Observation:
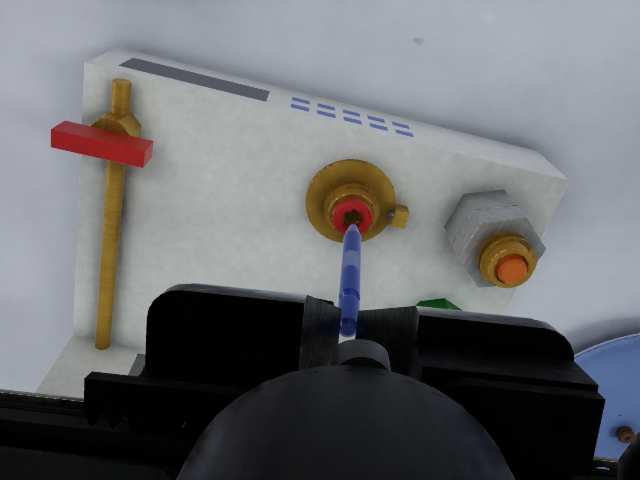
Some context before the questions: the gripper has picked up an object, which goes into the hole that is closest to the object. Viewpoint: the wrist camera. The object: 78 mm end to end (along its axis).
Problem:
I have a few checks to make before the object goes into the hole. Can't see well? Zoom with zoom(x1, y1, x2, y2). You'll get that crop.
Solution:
zoom(310, 170, 410, 270)
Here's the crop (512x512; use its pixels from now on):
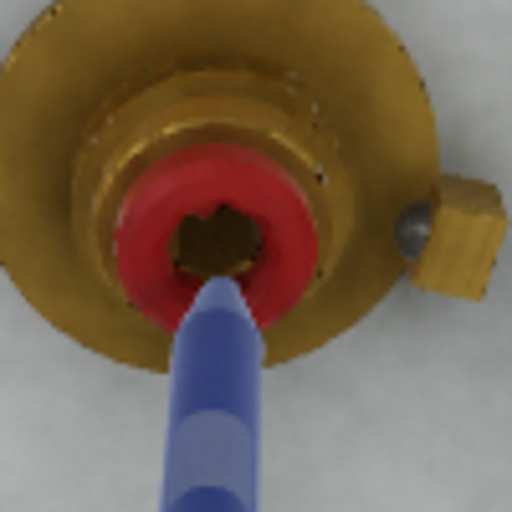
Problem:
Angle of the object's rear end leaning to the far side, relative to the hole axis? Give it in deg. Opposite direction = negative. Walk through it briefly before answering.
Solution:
If it were straight, the object would be seen about 26° from end-on
It's seen about 26° from end-on
Its rear end leans 26 - 26 = 0°
So: 0
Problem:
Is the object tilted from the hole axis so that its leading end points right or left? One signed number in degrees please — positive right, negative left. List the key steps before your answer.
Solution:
Leading end at (220, 293)
30 mm back along its center line: (212, 459)
If it were straight, that would be at (240, 461)
The difference has a component of 27.8 px left
At about 12.68 px/mm, that's 27.8 / 12.68 = 2.2 mm
Its rear end leans asin(2.2 / 30) = 4° that way, so its leading end points right
So: 4
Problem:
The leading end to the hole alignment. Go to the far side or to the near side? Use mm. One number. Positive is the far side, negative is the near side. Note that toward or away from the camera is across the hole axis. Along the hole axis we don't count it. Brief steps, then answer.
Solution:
Leading end at (220, 293), hole at (217, 258)
Gap along the axis ≈ 2.3 mm
Pushed straight in, it lands at (219, 282)
Its miss has a component of 24.2 px to the far side
Scale that way ≈ 10.09 px/mm
Offset = 24.2 / 10.09 = 2.4 mm
So: -2.4
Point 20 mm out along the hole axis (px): (229, 362)
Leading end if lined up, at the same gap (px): (218, 269)
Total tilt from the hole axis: 4°
